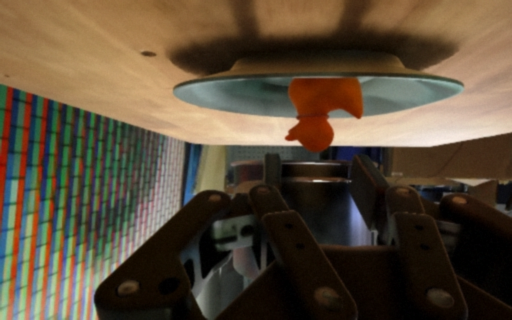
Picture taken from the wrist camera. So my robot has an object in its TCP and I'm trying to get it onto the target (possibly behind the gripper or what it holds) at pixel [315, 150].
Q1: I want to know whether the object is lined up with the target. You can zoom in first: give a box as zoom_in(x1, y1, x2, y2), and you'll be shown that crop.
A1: zoom_in(190, 60, 410, 280)
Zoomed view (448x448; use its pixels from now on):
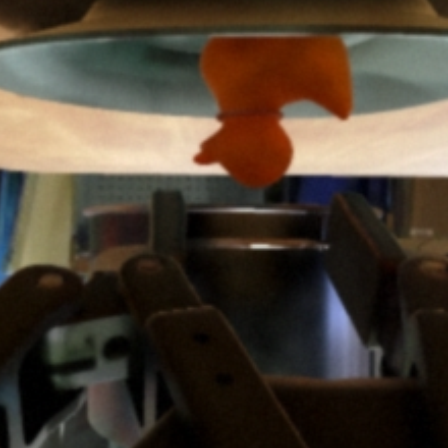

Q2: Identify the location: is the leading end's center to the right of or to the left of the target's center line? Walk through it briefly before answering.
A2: Leading end at (228, 210), target at (256, 183)
Gap along the axis ≈ 8.7 mm
Pushed straight on, it lands at (228, 183)
Its miss has a component of 27.5 px left
Scale that way ≈ 3.08 px/mm
Offset = 27.5 / 3.08 = 8.9 mm
=> left

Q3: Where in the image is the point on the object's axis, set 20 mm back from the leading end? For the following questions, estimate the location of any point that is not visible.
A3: (228, 271)

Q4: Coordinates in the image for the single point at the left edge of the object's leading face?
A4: (85, 209)

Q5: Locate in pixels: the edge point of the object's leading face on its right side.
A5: (381, 210)

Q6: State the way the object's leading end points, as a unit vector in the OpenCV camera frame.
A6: [0.01, -1.00, 0.06]

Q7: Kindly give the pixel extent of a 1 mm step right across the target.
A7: 3.1

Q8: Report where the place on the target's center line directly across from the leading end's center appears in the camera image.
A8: (255, 210)
